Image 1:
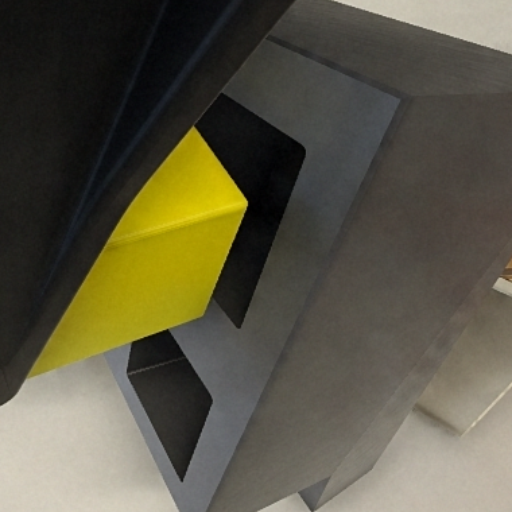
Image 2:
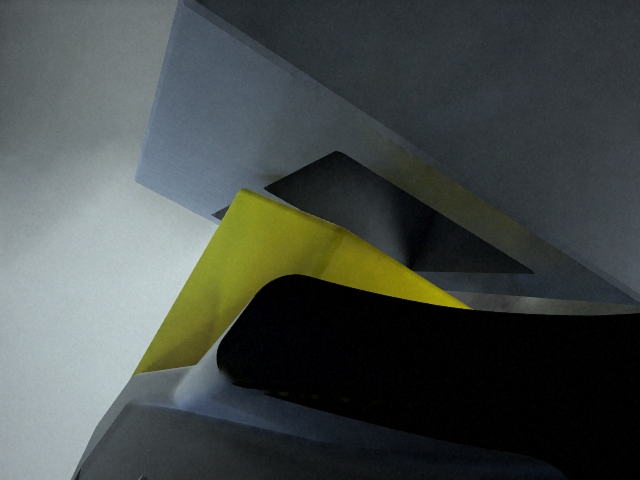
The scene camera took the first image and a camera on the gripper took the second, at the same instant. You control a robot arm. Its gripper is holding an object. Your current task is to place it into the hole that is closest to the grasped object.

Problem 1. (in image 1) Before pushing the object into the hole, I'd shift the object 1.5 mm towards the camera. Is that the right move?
No. Swing the object's rear end 8 degrees up in the image and 7 degrees towards the camera, pivoting on its leading end. Twist it 15 degrees counterclockwise, as seen from its rear end. Then make that move, and push it straight in.
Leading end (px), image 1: x=179, y=196
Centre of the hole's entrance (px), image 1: x=209, y=195
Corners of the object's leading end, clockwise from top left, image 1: x=149, y=59, x=252, y=202, x=204, y=317, x=136, y=193
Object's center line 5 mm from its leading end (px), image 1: x=149, y=204
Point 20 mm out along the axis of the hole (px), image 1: x=89, y=211
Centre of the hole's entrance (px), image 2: x=382, y=225
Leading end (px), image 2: x=360, y=249
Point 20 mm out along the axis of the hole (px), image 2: x=325, y=356
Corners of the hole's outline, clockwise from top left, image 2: x=262, y=188, x=337, y=149, x=538, y=274, x=409, y=271
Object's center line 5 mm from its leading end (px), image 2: x=343, y=280
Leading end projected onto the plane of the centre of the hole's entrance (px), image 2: x=372, y=221
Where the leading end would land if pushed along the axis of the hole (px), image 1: x=203, y=193
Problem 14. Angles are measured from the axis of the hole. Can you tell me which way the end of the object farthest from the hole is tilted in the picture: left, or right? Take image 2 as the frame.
Left
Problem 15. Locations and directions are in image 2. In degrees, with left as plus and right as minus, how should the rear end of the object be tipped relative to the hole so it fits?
-5°
